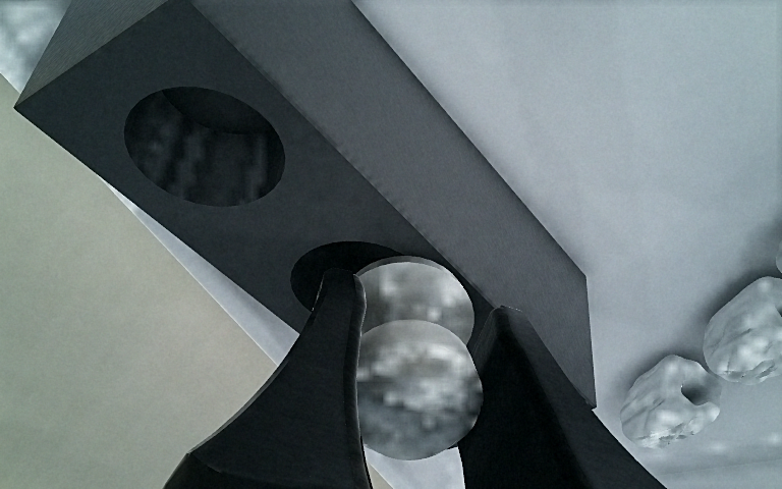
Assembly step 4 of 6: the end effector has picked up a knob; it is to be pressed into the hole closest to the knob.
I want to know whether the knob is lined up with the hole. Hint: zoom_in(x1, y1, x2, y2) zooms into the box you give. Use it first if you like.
zoom_in(150, 119, 520, 489)
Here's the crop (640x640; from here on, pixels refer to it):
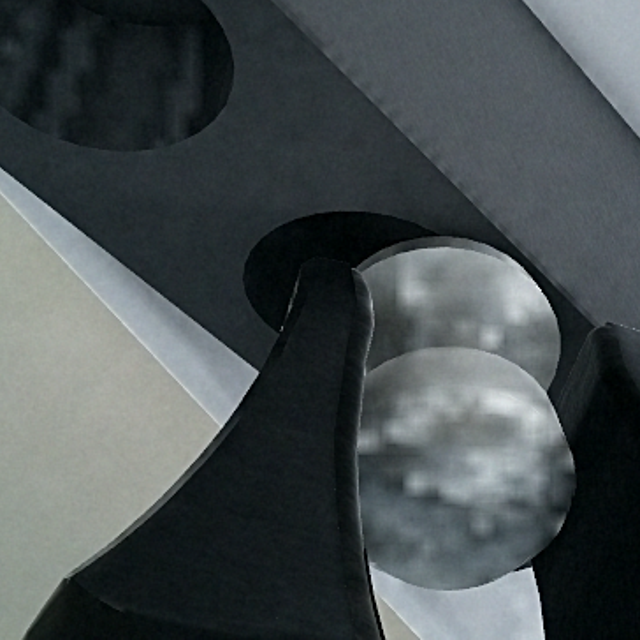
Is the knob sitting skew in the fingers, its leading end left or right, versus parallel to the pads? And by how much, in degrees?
0°
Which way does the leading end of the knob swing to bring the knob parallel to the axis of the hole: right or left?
right
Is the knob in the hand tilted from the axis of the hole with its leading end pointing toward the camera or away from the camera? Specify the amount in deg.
19° away
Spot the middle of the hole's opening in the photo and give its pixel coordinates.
(362, 291)
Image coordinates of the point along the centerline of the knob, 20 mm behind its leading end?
(445, 439)
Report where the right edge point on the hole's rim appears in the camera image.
(481, 304)
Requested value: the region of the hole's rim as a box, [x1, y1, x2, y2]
[243, 211, 482, 362]
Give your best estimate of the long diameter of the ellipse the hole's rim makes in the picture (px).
240
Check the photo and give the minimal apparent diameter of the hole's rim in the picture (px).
148
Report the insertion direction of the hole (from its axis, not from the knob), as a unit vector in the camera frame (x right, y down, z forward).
[0.08, -0.75, 0.66]
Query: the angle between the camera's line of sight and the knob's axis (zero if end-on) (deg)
35
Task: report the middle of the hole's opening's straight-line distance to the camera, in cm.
18.6 cm
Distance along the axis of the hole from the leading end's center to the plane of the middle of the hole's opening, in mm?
5.0 mm
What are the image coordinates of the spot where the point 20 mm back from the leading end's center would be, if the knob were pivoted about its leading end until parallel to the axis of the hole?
(424, 478)
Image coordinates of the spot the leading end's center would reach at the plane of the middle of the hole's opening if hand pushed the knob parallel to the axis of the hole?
(440, 297)
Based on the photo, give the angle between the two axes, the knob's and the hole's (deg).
19
